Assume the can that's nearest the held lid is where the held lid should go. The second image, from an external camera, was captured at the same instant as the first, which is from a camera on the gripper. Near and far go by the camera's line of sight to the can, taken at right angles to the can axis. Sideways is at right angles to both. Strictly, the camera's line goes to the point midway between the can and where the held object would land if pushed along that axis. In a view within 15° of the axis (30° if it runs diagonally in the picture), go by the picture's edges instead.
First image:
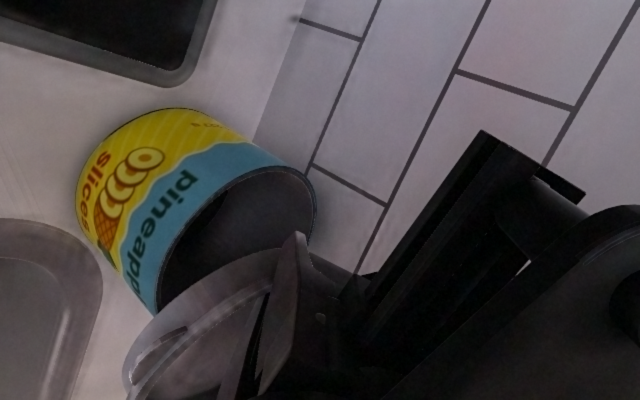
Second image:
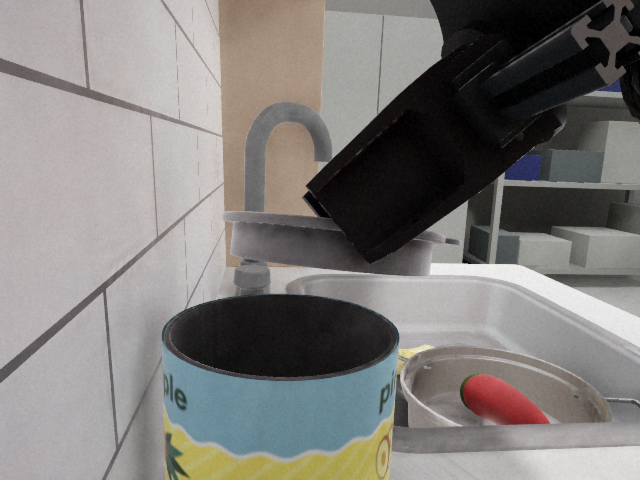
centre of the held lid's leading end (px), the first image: (232, 326)
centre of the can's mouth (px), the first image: (247, 256)
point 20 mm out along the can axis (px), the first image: (291, 292)
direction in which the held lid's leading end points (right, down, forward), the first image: [-0.60, -0.61, 0.52]
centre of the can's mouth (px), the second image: (283, 326)
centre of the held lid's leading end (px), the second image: (329, 264)
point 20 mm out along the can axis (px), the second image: (285, 256)
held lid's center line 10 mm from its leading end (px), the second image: (333, 231)
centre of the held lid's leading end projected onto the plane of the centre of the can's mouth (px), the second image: (327, 312)
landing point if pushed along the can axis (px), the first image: (200, 294)
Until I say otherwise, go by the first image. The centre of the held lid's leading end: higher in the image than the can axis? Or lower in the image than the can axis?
lower
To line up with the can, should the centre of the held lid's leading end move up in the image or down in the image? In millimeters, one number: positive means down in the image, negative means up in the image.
-17.8
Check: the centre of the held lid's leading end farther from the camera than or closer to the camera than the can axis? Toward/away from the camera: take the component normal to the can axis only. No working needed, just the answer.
closer
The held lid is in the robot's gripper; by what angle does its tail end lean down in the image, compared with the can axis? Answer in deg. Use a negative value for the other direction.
11.1
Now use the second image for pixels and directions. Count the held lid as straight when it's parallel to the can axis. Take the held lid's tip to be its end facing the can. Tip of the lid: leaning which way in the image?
Left
